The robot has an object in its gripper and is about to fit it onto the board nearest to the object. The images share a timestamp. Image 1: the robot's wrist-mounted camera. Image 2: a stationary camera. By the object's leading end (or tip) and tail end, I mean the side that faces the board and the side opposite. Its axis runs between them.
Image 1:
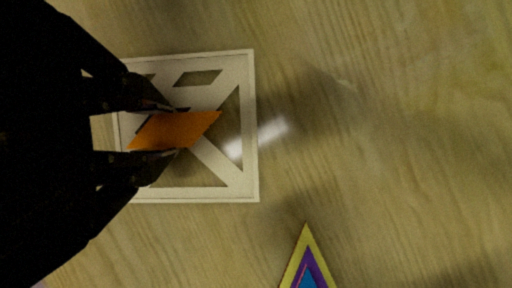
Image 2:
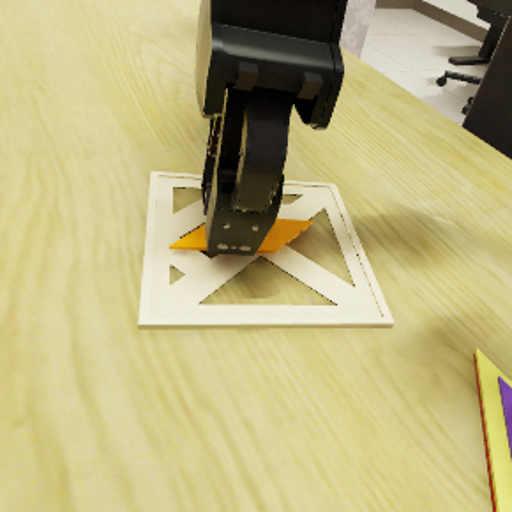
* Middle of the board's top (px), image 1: (183, 131)
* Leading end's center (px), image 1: (173, 130)
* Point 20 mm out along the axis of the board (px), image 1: (171, 131)
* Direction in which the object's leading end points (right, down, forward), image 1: [0.08, -0.10, 0.99]
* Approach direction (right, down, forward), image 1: [0.08, -0.09, 0.99]
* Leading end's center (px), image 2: (246, 235)
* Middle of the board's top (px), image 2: (258, 240)
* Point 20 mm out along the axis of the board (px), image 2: (263, 214)
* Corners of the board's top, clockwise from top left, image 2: (157, 176), (329, 187), (384, 320), (148, 320)
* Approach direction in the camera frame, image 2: [-0.19, 0.79, 0.58]
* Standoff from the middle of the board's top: 0.30 cm
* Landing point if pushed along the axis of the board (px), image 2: (245, 238)
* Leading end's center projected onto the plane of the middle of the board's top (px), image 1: (175, 130)

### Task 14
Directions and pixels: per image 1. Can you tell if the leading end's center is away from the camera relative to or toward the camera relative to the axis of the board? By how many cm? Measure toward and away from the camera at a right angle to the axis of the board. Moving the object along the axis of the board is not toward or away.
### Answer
0.76 cm away

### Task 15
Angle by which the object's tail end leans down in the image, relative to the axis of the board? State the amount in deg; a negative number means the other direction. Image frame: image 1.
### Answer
0

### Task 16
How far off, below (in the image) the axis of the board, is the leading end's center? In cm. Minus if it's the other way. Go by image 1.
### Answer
-0.09

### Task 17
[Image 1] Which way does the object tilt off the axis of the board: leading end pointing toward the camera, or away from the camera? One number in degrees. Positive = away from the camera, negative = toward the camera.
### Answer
0

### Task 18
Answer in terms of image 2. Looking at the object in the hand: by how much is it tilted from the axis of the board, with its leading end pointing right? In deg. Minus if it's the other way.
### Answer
0
